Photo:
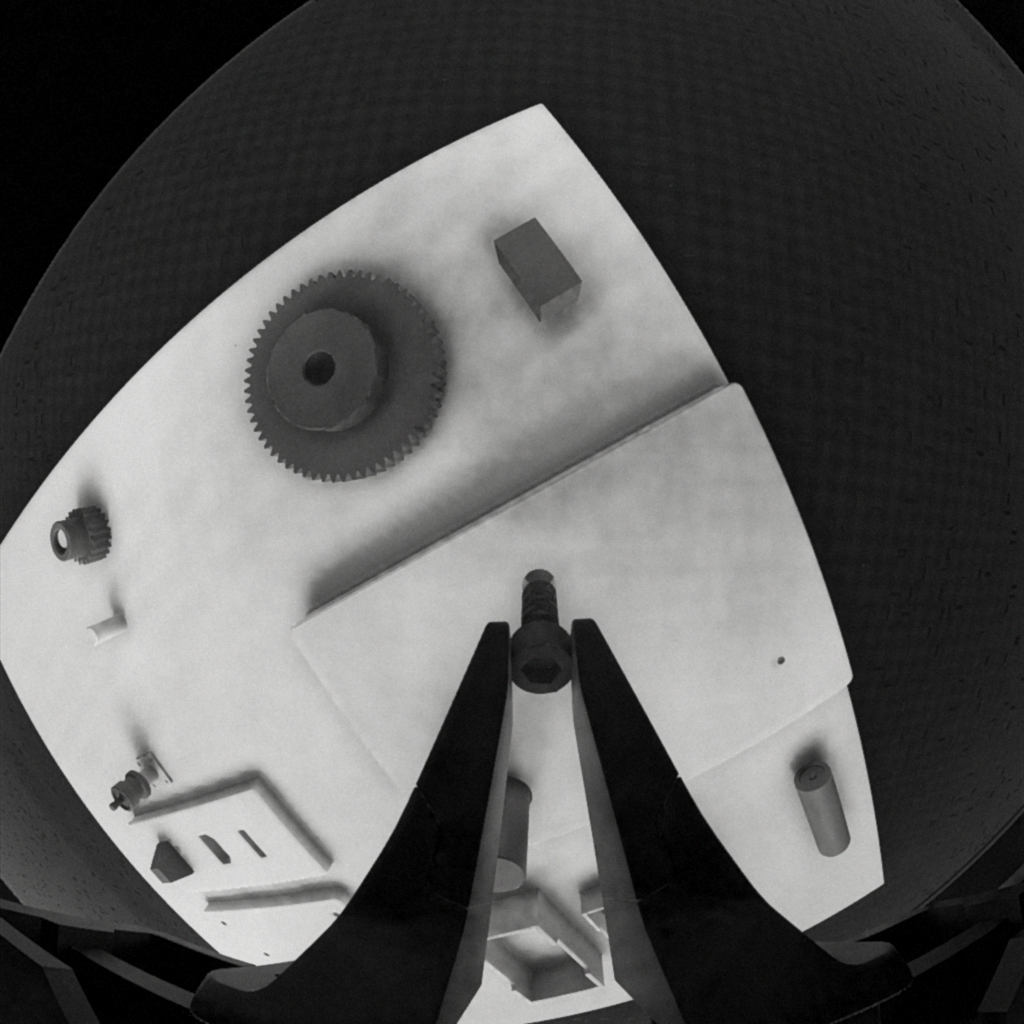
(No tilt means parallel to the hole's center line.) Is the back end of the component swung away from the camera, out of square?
Yes

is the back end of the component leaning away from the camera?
yes

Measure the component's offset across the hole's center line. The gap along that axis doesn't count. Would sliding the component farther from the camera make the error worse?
No
